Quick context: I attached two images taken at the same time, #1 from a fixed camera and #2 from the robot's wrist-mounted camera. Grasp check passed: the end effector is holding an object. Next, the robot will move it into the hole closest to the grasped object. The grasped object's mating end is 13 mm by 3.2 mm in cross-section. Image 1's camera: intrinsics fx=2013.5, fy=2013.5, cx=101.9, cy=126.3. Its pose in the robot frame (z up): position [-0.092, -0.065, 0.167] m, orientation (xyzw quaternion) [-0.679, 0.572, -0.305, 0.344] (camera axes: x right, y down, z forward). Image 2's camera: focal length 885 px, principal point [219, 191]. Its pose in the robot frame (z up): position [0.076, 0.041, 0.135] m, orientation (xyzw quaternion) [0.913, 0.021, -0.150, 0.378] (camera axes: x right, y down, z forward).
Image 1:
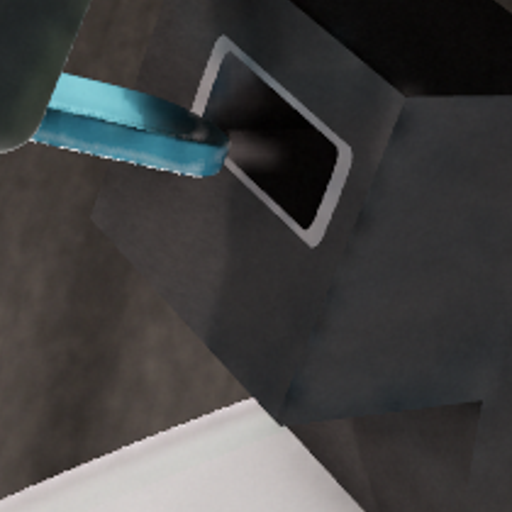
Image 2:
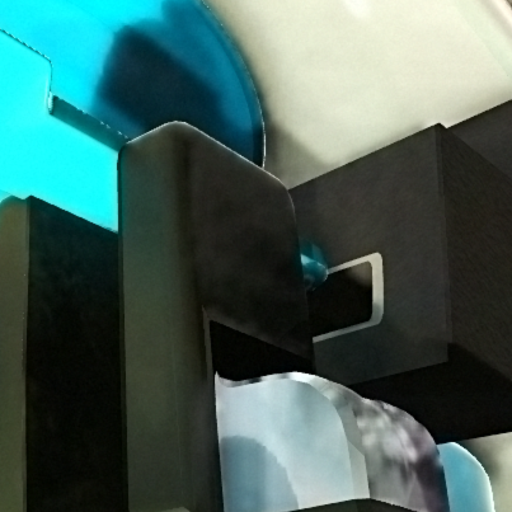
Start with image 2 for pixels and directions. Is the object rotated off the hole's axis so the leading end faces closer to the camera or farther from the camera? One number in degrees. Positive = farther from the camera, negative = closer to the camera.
13
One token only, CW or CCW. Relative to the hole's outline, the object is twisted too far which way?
CCW
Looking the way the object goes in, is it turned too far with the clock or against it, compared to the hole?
Against it
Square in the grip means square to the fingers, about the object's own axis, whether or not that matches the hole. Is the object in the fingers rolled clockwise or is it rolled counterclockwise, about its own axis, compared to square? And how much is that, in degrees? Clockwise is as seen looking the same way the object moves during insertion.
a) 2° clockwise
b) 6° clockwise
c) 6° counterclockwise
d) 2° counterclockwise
d
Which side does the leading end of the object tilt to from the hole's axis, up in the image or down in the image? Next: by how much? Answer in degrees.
up, 1°
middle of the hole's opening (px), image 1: [266, 138]
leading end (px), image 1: [217, 144]
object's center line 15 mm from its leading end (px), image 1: [78, 112]
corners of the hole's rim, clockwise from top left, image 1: [226, 46], [342, 150], [308, 235], [197, 128]
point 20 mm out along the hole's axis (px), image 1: [88, 142]
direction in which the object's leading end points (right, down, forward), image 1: [0.85, 0.19, 0.50]
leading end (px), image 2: [303, 284]
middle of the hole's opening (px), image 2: [319, 306]
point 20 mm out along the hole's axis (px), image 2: [216, 253]
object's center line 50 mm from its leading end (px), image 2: [31, 147]
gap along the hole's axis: 4.5 mm
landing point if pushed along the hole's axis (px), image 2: [325, 296]
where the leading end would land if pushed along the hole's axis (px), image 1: [255, 143]
